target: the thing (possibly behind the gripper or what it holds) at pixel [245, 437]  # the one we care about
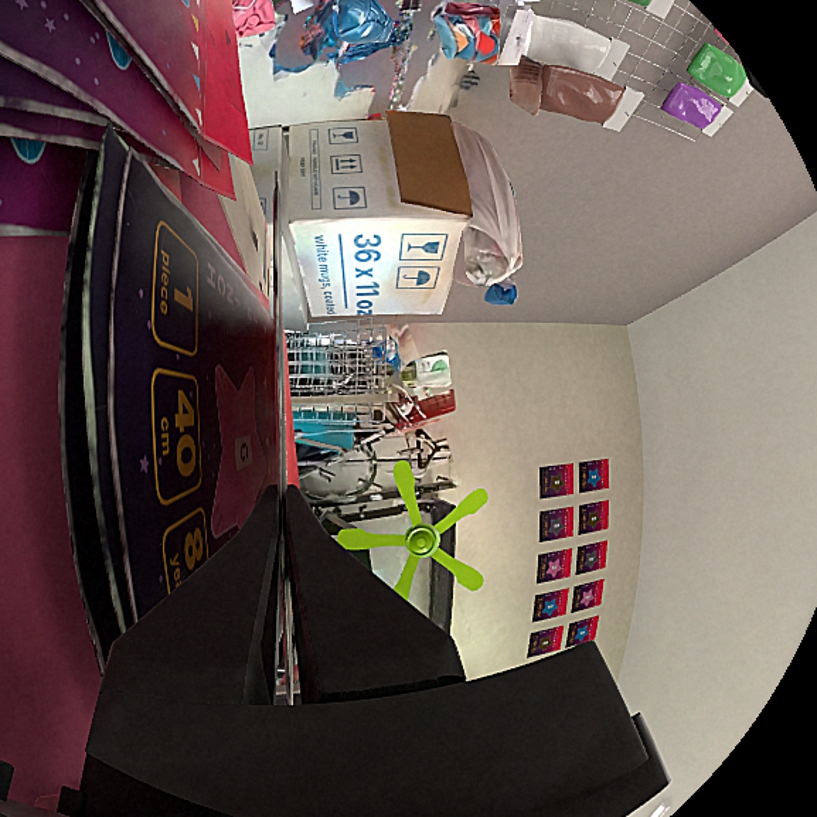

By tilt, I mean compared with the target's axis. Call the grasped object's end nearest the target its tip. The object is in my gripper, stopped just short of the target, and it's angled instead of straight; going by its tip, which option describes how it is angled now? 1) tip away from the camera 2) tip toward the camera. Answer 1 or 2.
2
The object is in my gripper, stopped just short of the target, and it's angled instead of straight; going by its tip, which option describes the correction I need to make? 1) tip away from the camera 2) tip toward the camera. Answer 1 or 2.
1
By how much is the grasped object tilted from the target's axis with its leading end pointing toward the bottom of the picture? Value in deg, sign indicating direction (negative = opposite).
0
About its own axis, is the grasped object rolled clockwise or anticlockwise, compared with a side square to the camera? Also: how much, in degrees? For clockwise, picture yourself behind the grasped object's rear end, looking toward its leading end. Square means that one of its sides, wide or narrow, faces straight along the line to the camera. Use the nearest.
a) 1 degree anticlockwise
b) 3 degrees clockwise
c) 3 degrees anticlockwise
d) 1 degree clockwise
c
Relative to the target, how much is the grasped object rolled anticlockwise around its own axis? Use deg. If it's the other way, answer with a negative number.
0
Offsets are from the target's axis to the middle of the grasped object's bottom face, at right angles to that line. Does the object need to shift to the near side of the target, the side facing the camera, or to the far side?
near
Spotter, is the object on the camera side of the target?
No
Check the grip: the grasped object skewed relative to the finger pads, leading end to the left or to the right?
Left
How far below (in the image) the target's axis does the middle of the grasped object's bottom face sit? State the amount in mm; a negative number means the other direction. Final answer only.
0
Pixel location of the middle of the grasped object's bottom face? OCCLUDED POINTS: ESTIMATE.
(280, 436)
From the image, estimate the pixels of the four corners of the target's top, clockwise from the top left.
(141, 148), (277, 321), (285, 530), (175, 740)
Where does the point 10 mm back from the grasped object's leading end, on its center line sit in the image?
(299, 435)
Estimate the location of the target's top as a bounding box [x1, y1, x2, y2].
[141, 148, 285, 740]
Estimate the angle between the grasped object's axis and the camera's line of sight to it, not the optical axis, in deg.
89
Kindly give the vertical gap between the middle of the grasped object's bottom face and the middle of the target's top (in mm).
17
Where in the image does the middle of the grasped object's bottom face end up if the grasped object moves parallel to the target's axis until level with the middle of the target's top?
(249, 437)
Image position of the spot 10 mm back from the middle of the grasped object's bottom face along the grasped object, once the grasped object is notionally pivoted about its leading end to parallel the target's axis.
(299, 435)
